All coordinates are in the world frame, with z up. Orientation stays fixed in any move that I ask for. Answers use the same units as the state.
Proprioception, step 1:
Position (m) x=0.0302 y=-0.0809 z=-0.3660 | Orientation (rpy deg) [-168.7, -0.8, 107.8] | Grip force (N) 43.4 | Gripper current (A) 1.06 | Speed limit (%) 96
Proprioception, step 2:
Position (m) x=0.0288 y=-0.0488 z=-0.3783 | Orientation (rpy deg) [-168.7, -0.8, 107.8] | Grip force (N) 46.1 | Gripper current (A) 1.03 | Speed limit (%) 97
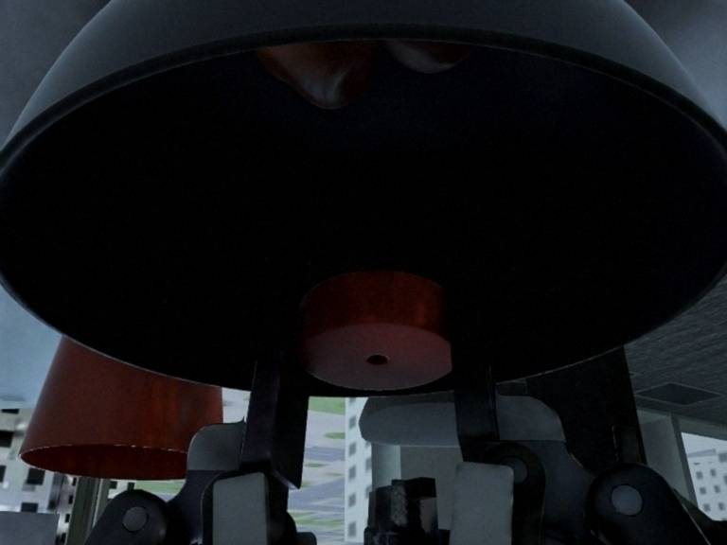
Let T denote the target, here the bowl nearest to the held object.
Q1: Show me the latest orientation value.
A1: [-168.7, -0.8, 107.8]
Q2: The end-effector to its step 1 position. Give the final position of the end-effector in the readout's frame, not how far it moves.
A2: x=0.0302 y=-0.0809 z=-0.3660
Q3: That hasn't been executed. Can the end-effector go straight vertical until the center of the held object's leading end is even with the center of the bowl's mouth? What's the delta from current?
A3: x=0.0000 y=0.0000 z=-0.0040
